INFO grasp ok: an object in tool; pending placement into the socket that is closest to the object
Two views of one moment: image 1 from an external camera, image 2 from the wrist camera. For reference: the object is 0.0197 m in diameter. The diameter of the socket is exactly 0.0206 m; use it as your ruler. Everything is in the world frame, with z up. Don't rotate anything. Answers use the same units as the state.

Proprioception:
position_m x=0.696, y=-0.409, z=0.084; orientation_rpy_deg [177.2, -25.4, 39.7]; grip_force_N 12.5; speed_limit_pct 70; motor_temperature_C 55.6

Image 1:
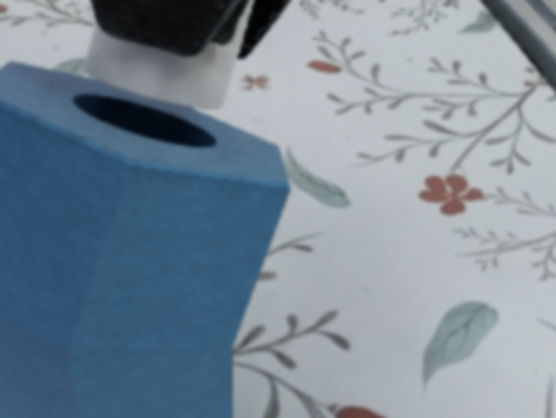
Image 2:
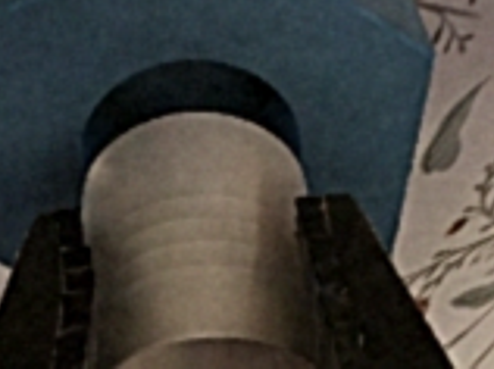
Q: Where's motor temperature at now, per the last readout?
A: 55.6 C
